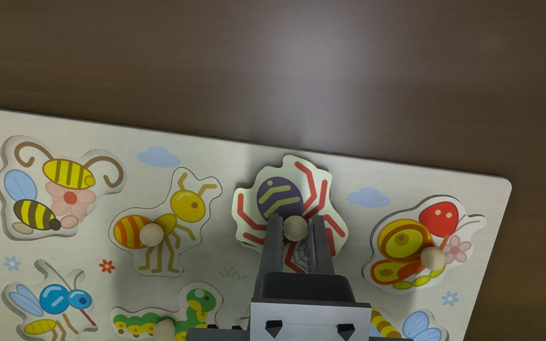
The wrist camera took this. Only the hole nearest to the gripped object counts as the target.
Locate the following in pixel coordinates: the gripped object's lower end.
(291, 217)

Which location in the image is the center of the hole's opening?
(292, 228)

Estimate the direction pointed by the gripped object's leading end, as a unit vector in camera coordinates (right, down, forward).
[0.01, 0.01, 1.00]

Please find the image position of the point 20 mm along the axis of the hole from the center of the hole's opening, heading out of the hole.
(293, 244)

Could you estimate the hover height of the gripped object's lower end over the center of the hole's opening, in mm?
12.2

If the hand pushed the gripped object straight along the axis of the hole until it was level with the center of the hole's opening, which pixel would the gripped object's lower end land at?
(290, 209)

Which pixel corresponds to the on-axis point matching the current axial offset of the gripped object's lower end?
(292, 237)

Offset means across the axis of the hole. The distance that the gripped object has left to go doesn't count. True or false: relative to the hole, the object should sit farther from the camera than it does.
True

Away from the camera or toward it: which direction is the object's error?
Toward the camera.

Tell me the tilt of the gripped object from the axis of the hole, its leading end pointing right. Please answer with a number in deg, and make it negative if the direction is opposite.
-1.7

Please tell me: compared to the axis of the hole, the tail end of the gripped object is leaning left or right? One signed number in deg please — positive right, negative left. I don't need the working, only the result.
1.7

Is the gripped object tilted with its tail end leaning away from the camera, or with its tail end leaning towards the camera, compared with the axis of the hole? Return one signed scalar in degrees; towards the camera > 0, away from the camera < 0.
15.5

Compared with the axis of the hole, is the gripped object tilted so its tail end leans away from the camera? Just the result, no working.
no
